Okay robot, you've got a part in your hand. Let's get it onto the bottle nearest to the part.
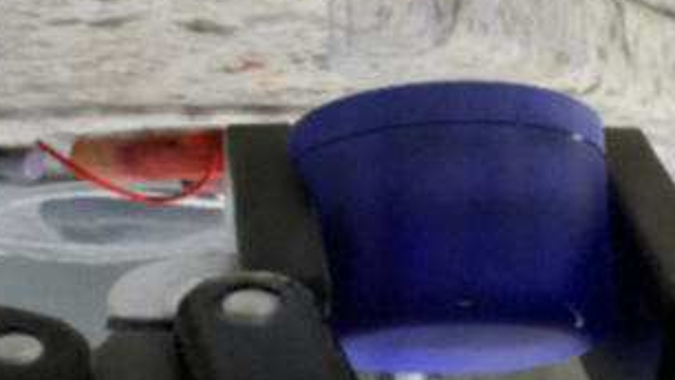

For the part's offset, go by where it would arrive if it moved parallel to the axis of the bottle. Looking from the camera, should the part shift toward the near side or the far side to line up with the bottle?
Near side
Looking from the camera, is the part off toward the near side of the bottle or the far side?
Far side
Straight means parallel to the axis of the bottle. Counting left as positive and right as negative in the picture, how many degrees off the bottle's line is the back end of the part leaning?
-3°
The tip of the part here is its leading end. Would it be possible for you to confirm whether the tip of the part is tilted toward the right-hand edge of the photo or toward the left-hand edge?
It is tilted toward the left-hand edge.
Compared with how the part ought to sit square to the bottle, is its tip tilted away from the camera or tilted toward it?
Away from the camera
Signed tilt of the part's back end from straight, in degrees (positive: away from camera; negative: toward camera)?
-9°
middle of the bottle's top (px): [456, 62]
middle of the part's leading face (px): [441, 133]
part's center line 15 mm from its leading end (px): [449, 279]
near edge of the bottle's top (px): [456, 33]
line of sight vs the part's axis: 72°
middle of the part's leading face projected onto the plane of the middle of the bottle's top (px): [441, 72]
